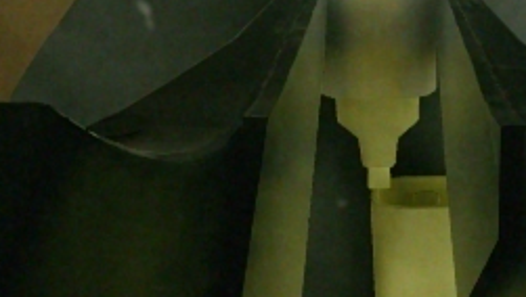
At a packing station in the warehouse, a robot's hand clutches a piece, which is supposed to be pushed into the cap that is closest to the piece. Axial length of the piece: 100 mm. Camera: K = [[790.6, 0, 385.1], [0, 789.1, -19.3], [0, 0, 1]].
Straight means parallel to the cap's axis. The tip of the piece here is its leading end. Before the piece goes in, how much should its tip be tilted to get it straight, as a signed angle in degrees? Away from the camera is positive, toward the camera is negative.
-4°

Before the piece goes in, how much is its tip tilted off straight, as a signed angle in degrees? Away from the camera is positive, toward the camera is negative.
+4°

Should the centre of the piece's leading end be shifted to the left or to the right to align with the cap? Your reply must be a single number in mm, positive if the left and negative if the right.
-10.0

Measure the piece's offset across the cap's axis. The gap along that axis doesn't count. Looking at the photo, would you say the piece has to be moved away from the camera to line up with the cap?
Yes

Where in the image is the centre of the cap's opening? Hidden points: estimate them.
(426, 191)

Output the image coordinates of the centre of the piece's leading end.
(379, 187)

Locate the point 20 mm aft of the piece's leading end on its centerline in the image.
(377, 97)

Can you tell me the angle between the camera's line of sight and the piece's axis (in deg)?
61

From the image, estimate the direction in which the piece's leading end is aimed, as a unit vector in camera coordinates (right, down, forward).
[0.01, 0.97, 0.25]

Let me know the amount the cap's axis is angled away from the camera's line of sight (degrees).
65

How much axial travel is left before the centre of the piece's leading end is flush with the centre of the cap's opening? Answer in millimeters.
2.2 mm

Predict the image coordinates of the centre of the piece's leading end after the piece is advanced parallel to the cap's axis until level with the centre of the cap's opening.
(379, 197)
